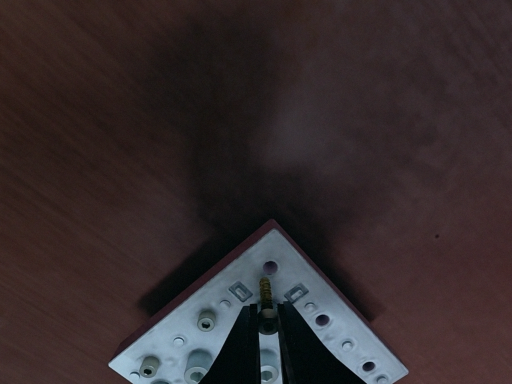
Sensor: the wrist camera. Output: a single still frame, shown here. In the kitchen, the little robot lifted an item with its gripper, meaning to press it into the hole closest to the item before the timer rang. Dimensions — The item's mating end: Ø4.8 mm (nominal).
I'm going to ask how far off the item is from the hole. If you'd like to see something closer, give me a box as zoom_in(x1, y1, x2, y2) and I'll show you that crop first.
zoom_in(210, 240, 330, 360)
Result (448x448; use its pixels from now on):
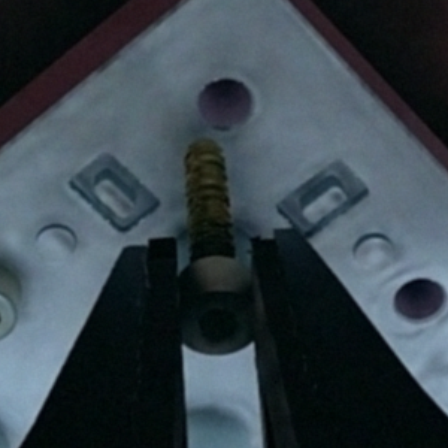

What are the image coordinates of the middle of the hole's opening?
(225, 104)

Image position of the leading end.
(203, 149)

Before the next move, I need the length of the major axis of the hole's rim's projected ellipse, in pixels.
54

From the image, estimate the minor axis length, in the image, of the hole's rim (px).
47

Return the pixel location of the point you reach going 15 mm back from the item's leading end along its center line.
(211, 246)

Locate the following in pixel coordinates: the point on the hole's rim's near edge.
(221, 80)

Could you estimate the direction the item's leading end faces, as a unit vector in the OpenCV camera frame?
[-0.02, -0.33, 0.94]

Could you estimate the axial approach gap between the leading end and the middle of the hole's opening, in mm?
2

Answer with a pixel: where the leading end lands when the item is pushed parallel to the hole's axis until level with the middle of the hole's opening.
(202, 140)

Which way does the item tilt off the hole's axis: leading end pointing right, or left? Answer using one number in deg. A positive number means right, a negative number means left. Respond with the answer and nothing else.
+1.1

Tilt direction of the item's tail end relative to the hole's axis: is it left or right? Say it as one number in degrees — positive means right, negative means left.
-1.1

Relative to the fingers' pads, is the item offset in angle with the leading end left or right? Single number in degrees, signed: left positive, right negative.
+0.5

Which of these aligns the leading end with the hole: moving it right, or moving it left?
right

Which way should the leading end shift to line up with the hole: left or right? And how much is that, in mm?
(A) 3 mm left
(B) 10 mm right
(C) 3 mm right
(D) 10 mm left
C

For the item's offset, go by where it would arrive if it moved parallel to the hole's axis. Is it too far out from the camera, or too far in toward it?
Too far out from the camera, 4 mm.

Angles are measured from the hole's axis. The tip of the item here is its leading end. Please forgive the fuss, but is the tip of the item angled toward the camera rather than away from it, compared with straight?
Yes

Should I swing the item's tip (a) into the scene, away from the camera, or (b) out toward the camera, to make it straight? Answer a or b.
a
